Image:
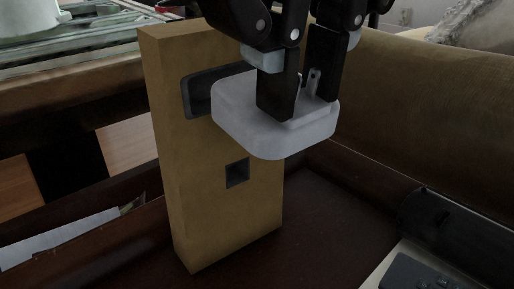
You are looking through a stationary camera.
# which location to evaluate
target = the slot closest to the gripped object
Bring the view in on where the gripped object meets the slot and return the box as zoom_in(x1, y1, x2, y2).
zoom_in(140, 0, 360, 220)
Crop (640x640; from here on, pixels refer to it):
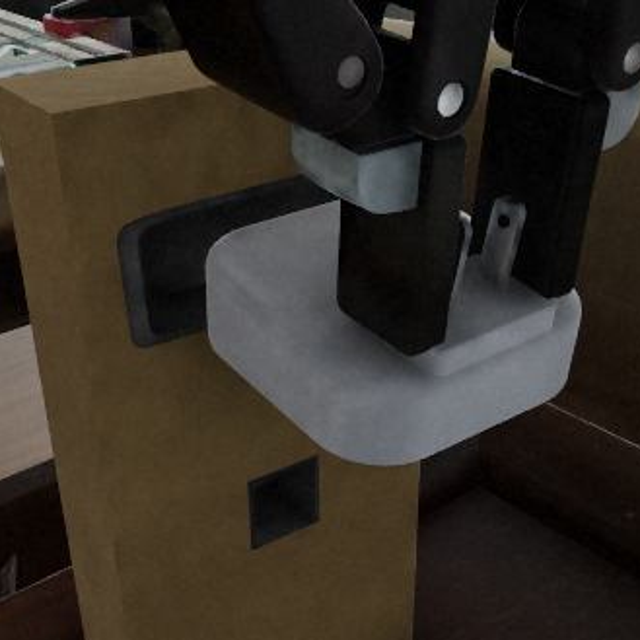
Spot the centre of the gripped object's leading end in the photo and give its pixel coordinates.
(302, 250)
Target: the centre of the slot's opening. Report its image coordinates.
(275, 246)
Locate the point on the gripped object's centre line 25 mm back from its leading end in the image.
(376, 301)
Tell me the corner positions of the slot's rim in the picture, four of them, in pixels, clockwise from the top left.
(135, 220), (392, 159), (390, 266), (148, 339)
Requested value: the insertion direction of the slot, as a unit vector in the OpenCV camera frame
[-0.59, -0.42, 0.69]
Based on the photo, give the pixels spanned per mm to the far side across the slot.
3.6
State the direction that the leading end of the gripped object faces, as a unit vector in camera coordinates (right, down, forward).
[-0.61, -0.50, 0.61]
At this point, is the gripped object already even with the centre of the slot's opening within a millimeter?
No
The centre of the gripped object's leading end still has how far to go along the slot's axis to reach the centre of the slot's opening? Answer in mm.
10.8 mm
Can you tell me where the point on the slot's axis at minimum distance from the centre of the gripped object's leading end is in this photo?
(303, 261)
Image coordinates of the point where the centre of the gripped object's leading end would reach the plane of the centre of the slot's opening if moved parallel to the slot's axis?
(274, 235)
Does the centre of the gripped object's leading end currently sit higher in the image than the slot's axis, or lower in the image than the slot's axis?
Higher
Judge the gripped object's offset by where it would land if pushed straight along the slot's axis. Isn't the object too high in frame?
Yes
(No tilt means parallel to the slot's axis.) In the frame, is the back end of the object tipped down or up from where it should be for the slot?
down
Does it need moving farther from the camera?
Yes.
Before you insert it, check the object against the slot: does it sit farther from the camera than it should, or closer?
Closer
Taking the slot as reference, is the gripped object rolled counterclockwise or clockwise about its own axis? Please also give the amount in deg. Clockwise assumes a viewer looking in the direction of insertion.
0°
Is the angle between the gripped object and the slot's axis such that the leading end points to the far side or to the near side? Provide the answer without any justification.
Near side
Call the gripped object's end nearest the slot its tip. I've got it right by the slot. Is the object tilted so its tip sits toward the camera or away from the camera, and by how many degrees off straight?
Tip toward the camera, 5°
